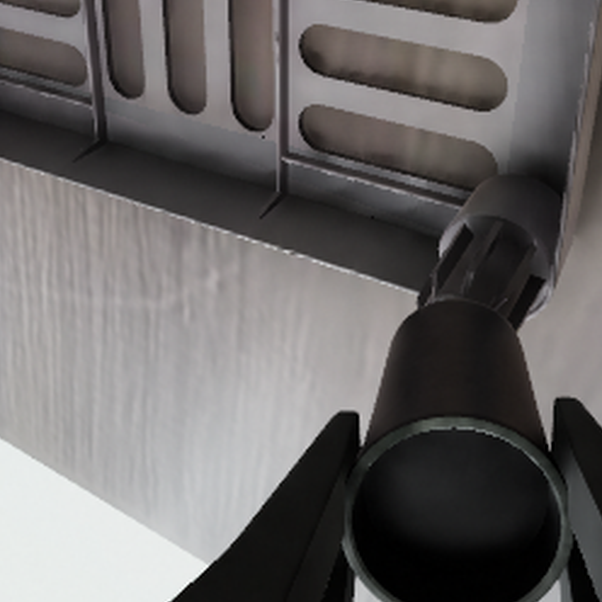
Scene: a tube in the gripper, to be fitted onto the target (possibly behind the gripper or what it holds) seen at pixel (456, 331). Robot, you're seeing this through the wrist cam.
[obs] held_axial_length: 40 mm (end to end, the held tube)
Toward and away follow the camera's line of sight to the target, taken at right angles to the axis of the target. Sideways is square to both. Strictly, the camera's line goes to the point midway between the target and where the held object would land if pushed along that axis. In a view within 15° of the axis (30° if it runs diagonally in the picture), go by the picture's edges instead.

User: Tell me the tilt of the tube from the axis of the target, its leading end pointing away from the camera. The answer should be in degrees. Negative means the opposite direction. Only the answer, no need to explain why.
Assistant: 19
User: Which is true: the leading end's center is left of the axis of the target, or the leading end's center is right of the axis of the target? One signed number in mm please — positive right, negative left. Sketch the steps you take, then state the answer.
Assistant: Leading end at (456, 358), target at (456, 331)
Gap along the axis ≈ 5.9 mm
Pushed straight on, it lands at (467, 337)
Its miss has a component of 13.5 px right
Scale that way ≈ 5.85 px/mm
Offset = 13.5 / 5.85 = 2.3 mm
=> 2.3
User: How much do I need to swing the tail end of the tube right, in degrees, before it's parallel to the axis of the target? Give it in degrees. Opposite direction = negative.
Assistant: -13
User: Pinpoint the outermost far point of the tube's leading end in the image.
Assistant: (429, 414)
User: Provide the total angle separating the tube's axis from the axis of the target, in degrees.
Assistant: 23
